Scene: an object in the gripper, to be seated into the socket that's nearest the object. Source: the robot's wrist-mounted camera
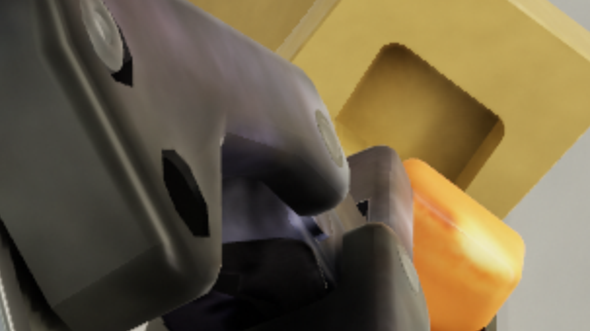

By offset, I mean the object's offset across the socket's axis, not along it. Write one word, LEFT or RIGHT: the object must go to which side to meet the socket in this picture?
LEFT

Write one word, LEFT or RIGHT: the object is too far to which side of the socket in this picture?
RIGHT

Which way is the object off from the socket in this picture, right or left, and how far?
Right, 2.3 mm

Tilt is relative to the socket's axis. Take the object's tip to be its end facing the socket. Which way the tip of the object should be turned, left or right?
It should be turned to the left.

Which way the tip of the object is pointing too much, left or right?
It points too much to the right.

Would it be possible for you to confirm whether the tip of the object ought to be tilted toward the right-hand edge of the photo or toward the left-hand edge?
It ought to be tilted toward the left-hand edge.
